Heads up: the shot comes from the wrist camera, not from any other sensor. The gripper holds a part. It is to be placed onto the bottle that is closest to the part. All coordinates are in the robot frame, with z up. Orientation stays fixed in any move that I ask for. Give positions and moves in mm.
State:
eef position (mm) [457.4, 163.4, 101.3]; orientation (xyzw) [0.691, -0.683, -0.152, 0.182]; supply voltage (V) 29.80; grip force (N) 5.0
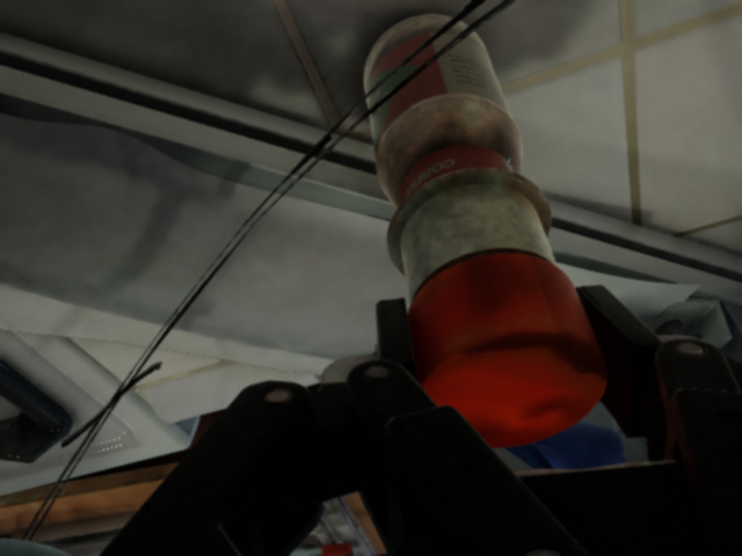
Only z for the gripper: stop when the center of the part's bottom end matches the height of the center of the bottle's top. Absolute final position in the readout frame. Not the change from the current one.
[457.4, 163.4, 99.1]
